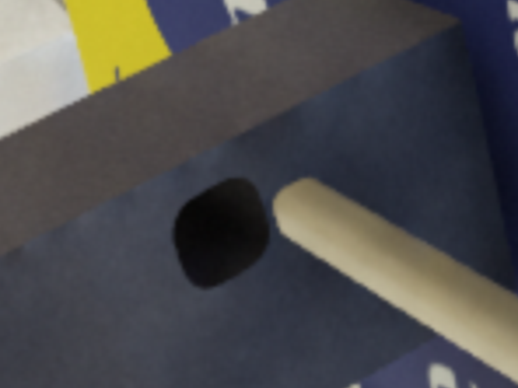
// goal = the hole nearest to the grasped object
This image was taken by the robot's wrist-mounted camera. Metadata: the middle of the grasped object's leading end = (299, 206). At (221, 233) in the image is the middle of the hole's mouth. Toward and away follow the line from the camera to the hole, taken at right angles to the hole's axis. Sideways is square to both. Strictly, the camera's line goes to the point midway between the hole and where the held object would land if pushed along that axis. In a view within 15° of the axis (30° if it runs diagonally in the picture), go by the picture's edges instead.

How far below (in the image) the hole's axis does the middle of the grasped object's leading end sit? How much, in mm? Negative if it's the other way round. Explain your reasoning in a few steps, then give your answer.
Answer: Leading end at (299, 206), hole at (221, 233)
Gap along the axis ≈ 8.2 mm
Pushed straight in, it lands at (252, 180)
Its miss has a component of 61.0 px toward the top of the picture
Scale that way ≈ 10.54 px/mm
Offset = 61.0 / 10.54 = 5.8 mm
Answer: -5.8
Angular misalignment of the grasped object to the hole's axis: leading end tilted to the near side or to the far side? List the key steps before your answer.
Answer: Leading end at (299, 206)
20 mm back along its center line: (412, 275)
If it were straight, that would be at (431, 280)
The difference has a component of 17.5 px to the near side
At about 8.87 px/mm, that's 17.5 / 8.87 = 2.0 mm
Its back end leans asin(2.0 / 20) = 6° that way, so its leading end points to the far side
Answer: Far side
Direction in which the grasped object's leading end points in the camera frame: [-0.43, -0.19, 0.88]
